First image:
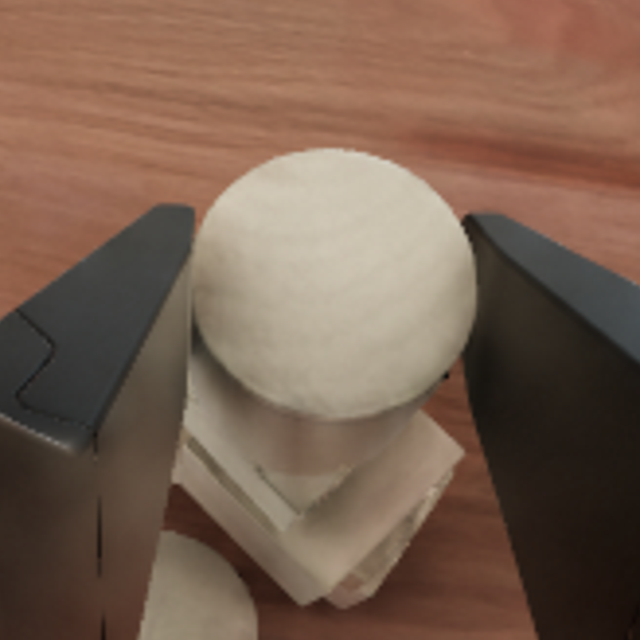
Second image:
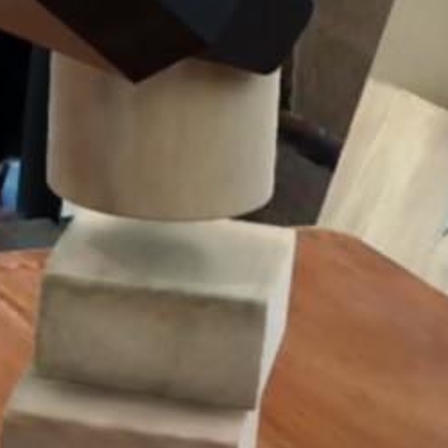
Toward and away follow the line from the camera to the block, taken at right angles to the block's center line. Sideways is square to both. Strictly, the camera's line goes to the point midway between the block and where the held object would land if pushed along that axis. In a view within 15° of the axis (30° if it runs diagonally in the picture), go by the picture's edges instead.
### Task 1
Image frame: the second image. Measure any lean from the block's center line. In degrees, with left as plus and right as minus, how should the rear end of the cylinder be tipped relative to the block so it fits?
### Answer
-2°
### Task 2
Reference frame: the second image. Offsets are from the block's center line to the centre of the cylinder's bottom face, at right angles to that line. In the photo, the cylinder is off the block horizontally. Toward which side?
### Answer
The left side
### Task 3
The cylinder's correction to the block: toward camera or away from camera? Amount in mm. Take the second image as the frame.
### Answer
Away from camera, 1 mm.
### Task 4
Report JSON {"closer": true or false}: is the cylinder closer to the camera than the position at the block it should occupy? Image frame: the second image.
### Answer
{"closer": true}
